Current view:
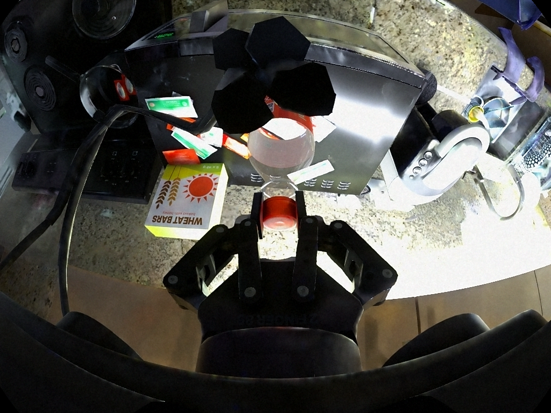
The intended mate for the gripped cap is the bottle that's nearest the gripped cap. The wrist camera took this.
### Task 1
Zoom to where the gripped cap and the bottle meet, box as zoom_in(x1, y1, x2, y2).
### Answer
zoom_in(230, 150, 330, 250)
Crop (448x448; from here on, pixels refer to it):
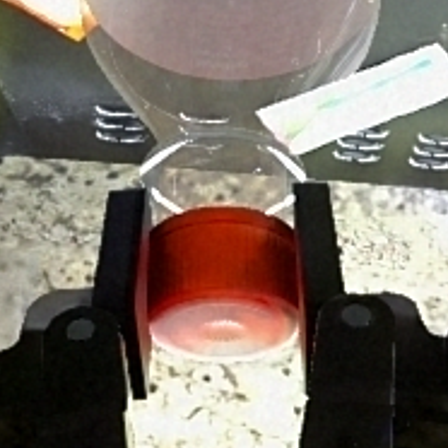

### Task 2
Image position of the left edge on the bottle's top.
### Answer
[139, 183]

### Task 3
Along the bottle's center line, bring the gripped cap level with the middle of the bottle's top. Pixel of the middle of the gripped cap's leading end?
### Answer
[224, 176]

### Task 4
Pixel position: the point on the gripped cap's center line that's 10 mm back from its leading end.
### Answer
[222, 296]

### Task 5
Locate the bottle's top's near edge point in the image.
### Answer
[224, 132]

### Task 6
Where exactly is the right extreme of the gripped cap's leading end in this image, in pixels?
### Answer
[301, 250]

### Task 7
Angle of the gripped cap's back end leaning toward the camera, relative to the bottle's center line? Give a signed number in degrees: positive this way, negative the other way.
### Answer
-1

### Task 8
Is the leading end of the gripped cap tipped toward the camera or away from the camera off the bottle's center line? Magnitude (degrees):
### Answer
Toward, 1°

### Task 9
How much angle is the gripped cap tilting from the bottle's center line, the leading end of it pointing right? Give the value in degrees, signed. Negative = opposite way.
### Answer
-1

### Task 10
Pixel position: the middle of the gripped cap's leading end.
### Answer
[222, 249]

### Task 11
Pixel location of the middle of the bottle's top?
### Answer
[223, 185]

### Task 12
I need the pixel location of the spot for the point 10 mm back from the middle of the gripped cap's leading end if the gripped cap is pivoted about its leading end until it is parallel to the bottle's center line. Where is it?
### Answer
[221, 296]

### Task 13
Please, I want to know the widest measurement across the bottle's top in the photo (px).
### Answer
166 px

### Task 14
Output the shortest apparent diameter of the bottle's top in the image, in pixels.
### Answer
97 px

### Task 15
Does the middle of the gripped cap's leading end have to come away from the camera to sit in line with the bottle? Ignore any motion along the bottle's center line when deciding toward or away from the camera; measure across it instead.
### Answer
Yes

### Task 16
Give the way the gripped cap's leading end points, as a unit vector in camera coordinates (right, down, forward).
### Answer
[0.01, -0.85, 0.52]

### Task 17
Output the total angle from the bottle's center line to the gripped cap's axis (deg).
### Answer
1°
